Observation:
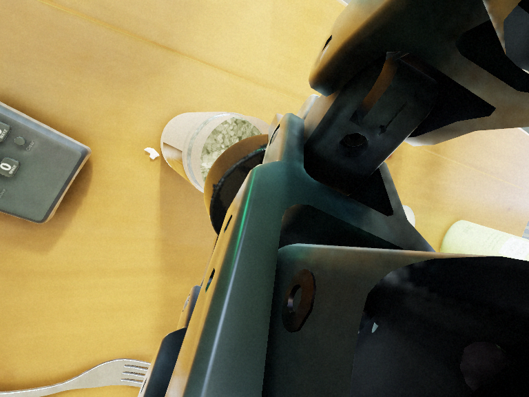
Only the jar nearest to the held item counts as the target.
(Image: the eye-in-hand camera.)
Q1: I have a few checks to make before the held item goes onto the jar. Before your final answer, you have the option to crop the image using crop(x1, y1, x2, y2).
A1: crop(130, 30, 370, 270)
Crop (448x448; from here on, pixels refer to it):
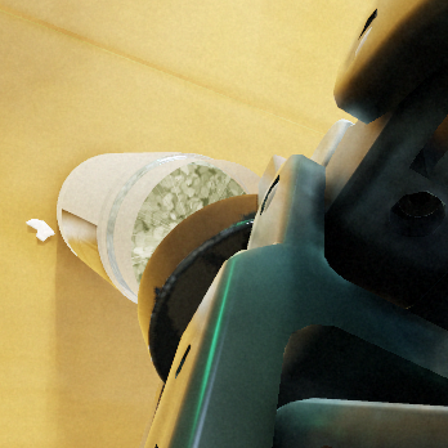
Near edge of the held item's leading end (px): (149,258)
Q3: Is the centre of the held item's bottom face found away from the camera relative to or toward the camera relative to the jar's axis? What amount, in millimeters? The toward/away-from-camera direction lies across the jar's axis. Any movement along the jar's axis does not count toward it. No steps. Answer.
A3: 3.7 mm away
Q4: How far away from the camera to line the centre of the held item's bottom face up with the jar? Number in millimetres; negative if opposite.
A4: -3.7
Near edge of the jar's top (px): (126,211)
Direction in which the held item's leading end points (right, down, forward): [-0.34, -0.52, 0.78]
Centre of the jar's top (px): (195,241)
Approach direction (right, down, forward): [-0.48, -0.26, 0.84]
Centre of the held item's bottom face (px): (243,295)
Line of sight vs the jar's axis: 24°
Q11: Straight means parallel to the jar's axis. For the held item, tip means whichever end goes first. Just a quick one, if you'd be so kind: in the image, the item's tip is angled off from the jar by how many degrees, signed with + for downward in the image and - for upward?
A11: -18°
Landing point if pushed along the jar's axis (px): (196,272)
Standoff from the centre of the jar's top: 25.6 mm
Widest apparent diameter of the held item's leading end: 213 px
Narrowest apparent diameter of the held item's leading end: 173 px
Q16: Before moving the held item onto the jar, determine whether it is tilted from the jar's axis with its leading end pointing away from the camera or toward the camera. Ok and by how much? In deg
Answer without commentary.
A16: 0°
